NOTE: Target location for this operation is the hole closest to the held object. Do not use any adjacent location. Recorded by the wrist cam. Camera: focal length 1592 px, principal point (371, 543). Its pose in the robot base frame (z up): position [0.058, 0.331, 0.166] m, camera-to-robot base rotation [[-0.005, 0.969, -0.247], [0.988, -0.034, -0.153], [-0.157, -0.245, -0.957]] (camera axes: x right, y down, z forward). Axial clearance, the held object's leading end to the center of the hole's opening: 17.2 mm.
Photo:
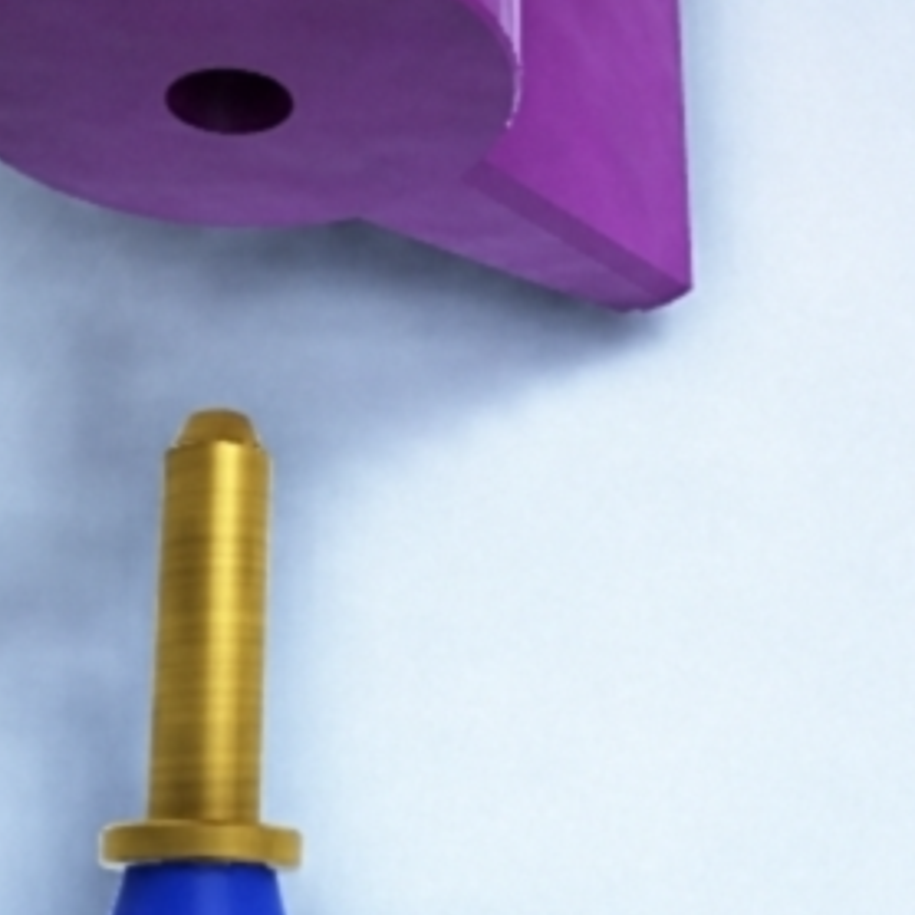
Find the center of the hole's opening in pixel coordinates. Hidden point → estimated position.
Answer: (229, 102)
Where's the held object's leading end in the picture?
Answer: (219, 417)
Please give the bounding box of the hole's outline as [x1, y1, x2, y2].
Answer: [165, 68, 293, 134]
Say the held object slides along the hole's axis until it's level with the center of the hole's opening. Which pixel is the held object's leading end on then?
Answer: (225, 206)
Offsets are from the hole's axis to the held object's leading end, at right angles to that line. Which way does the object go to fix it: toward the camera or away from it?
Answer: Toward the camera, 15.6 mm.
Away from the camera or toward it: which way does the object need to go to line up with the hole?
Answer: toward
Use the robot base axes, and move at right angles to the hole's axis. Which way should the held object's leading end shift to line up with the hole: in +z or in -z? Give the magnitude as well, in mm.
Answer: 15.1 mm +z
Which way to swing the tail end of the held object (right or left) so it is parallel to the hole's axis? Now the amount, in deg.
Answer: 1 deg right
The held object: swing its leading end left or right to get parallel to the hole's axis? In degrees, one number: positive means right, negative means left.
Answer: -1
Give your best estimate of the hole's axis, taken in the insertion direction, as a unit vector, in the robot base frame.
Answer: [-1.00, 0.00, 0.00]
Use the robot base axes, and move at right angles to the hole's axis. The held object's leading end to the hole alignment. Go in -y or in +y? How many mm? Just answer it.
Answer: 4.0 mm +y
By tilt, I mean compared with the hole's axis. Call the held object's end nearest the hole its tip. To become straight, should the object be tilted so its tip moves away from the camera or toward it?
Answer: It should be tilted so its tip moves toward the camera.
